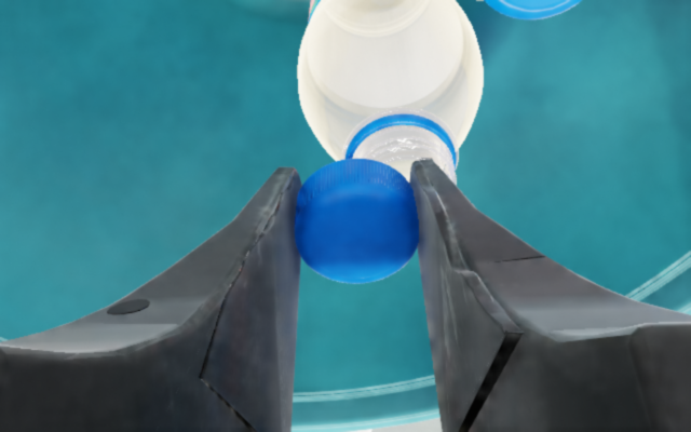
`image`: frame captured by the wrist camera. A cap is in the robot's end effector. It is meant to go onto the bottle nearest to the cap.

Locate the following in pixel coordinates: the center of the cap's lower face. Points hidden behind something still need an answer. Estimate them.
(355, 209)
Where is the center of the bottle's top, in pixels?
(405, 195)
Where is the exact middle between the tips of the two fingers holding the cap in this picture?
(353, 156)
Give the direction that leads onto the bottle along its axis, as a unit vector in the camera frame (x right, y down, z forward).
[-0.01, -0.65, 0.76]
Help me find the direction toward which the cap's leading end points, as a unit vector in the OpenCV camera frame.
[-0.02, -0.61, 0.79]
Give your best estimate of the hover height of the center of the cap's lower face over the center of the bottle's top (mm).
4.0
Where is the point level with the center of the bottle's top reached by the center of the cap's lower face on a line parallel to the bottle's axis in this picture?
(355, 199)
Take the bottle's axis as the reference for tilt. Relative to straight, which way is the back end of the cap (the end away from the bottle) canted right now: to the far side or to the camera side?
Camera side
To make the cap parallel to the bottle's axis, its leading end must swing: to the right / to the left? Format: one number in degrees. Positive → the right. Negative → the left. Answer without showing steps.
1
